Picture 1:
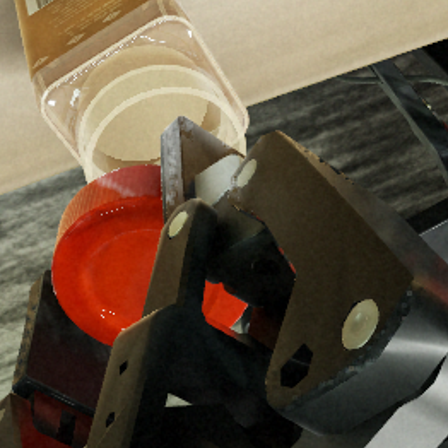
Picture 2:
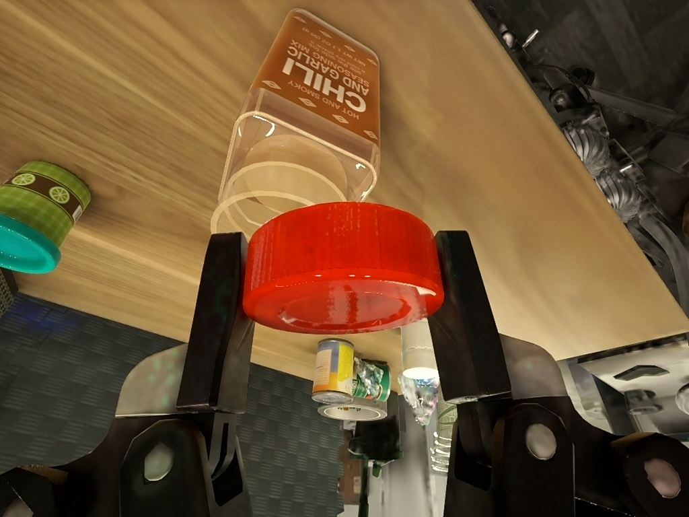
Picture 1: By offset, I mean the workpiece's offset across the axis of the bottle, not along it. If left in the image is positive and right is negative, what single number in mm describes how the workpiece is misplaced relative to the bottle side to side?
+9.4 mm

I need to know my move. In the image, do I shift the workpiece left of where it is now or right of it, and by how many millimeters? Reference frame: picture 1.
Right of it, 9.4 mm

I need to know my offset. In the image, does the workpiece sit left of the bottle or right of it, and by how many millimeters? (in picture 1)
Left of it, 9.4 mm

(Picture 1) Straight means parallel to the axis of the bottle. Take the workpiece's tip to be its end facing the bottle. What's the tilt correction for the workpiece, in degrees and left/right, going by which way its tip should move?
12° left

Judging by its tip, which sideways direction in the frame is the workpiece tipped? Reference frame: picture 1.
Right

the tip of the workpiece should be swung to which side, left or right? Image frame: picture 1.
left

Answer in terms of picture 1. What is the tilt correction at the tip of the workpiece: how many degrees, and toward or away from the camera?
6° toward the camera

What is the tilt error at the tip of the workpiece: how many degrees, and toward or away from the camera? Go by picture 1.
6° away from the camera

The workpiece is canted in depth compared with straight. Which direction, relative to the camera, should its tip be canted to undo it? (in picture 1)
Toward the camera

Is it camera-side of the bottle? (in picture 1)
No.
